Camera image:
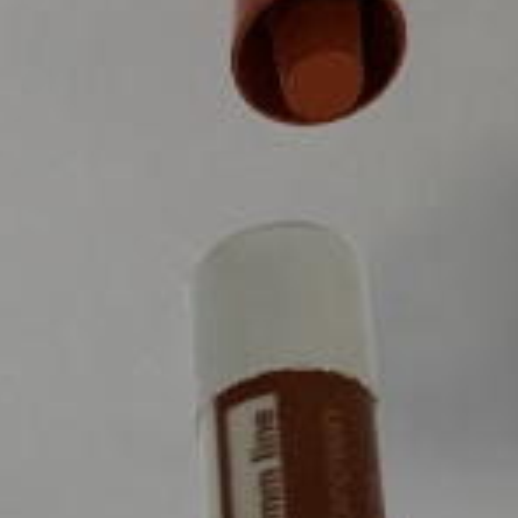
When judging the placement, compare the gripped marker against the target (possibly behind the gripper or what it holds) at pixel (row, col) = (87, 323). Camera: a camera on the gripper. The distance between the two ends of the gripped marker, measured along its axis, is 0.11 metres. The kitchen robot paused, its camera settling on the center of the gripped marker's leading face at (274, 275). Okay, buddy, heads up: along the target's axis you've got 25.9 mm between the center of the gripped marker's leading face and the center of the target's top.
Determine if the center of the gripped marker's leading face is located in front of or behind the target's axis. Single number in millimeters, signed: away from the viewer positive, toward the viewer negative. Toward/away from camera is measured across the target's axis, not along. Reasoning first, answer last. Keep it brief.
Leading end at (274, 275), target at (323, 87)
Gap along the axis ≈ 25.9 mm
Pushed straight on, it lands at (255, 103)
Its miss has a component of 1.4 px away from the viewer
Scale that way ≈ 7.77 px/mm
Offset = 1.4 / 7.77 = 0.2 mm
Final answer: 0.2
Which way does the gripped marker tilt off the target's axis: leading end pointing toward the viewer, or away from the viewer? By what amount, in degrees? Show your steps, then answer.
If it were straight, the gripped marker would be seen about 44° from end-on
It's seen about 54° from end-on
Its rear end leans 54 - 44 = 10° away from the viewer, so its leading end points toward the viewer
Final answer: Toward, 10°
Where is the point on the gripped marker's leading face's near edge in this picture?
(265, 218)
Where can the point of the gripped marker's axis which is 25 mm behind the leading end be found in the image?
(293, 493)
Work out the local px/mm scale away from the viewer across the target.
7.8
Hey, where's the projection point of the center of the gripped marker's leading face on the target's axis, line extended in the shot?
(347, 259)
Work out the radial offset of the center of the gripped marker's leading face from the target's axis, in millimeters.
7.2 mm
